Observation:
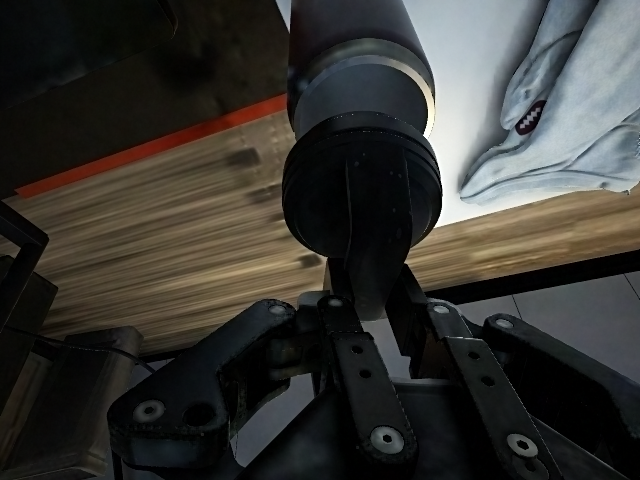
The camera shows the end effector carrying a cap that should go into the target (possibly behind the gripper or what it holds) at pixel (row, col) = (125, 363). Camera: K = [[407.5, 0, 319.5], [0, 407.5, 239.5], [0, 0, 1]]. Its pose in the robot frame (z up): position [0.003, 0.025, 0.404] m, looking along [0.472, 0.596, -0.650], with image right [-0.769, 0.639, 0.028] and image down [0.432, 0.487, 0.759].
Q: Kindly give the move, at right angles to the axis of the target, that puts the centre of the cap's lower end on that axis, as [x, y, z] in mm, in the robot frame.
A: [-8.5, -2.7, 0.0]
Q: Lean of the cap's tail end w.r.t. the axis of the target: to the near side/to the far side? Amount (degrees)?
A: Far side, 1°
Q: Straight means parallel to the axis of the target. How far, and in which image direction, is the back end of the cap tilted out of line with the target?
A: 2° to the left
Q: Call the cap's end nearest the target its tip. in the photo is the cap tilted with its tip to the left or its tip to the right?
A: right
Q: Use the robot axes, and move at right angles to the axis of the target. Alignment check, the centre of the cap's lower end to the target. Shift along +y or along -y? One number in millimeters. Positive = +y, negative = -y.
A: -2.7
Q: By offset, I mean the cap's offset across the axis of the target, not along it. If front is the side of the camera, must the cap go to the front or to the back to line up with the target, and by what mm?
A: To the front, 6.4 mm.
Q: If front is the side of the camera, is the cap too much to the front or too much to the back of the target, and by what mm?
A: Too much to the back, 6.4 mm.
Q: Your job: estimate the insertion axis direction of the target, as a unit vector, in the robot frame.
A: [0.00, 0.00, -1.00]
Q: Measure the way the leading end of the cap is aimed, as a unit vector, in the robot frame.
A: [-0.04, 0.01, -1.00]
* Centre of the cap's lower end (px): [358, 169]
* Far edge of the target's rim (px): [370, 174]
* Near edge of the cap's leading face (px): [348, 111]
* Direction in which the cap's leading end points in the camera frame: [0.01, -0.77, 0.64]
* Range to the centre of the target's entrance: 23.4 cm
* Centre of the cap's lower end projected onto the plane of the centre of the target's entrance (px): [354, 137]
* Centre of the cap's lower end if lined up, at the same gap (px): [369, 157]
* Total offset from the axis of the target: 8.9 mm
